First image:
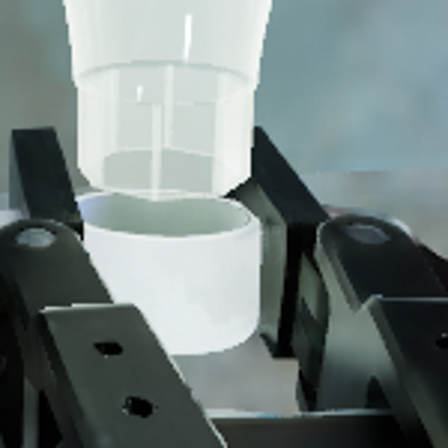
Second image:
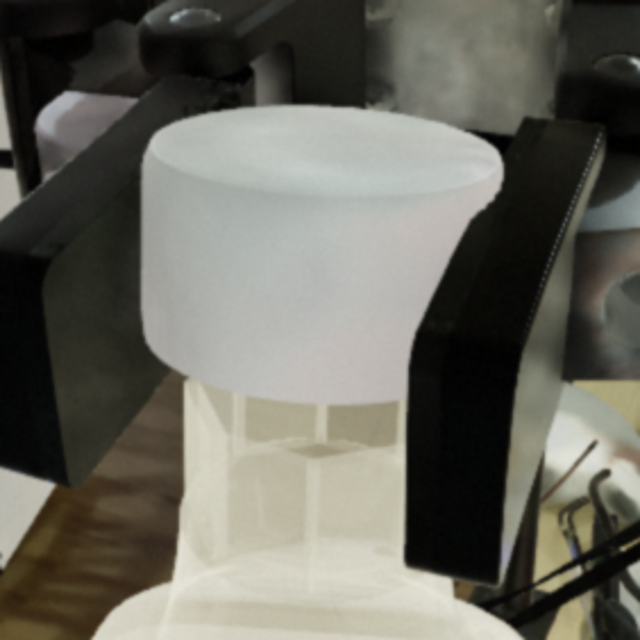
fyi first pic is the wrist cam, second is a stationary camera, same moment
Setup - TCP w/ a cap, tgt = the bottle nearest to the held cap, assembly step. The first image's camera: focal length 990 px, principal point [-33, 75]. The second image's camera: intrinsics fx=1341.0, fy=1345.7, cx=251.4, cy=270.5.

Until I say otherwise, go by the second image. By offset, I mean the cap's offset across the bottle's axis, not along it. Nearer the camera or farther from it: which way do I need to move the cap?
Farther from it.

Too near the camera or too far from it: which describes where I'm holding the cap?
Too near the camera.

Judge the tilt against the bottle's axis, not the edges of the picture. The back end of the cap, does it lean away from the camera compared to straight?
Yes

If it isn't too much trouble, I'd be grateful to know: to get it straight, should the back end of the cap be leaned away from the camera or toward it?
Toward

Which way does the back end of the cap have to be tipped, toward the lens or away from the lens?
Toward the lens
